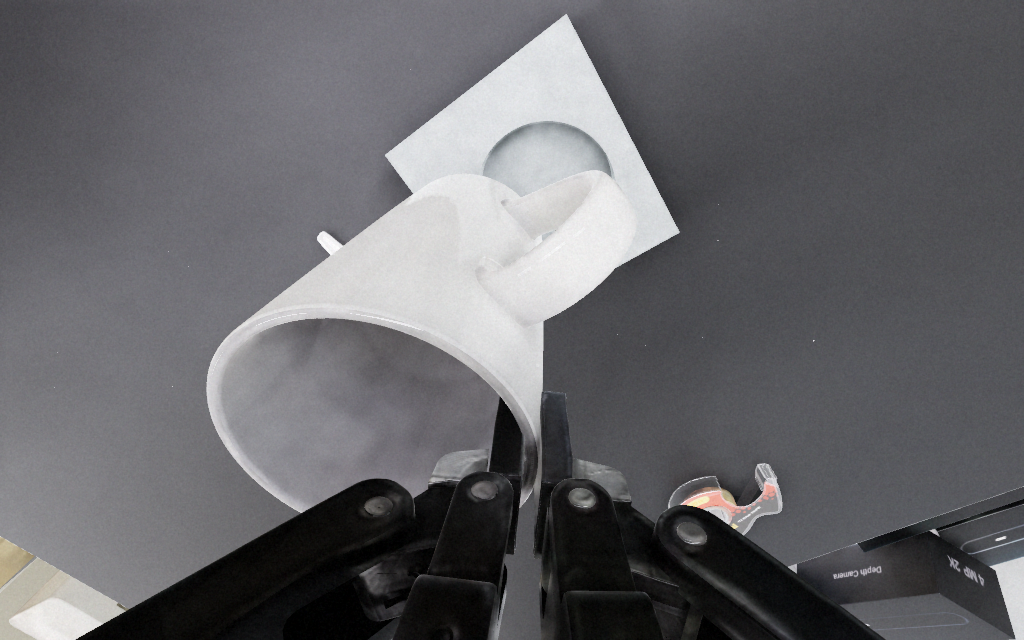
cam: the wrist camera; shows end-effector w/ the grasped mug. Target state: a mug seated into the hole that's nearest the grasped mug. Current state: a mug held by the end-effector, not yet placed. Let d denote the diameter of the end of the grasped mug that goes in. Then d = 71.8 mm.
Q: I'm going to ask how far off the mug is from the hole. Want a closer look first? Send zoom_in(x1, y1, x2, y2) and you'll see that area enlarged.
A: zoom_in(220, 0, 760, 540)
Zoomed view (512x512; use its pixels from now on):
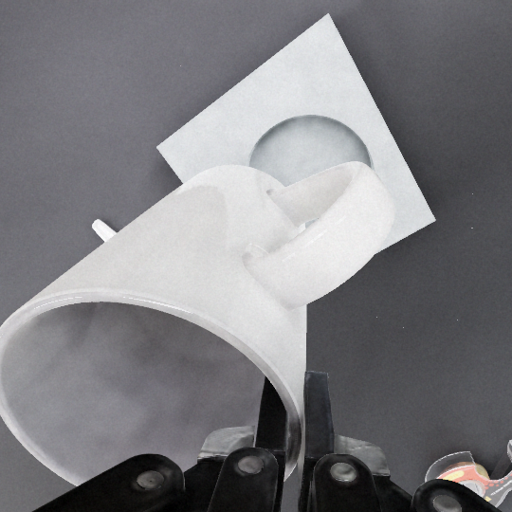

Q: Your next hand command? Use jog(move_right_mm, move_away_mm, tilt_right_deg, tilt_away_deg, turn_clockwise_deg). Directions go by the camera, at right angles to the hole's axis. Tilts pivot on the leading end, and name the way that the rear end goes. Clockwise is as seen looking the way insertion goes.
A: jog(28.7, -25.1, 1, -6, 0)
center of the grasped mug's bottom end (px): (238, 231)
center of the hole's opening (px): (308, 185)
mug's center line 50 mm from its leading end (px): (214, 280)
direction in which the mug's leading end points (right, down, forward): [0.13, -0.54, 0.83]
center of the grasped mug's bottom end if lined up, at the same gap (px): (307, 201)
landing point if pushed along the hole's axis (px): (248, 212)
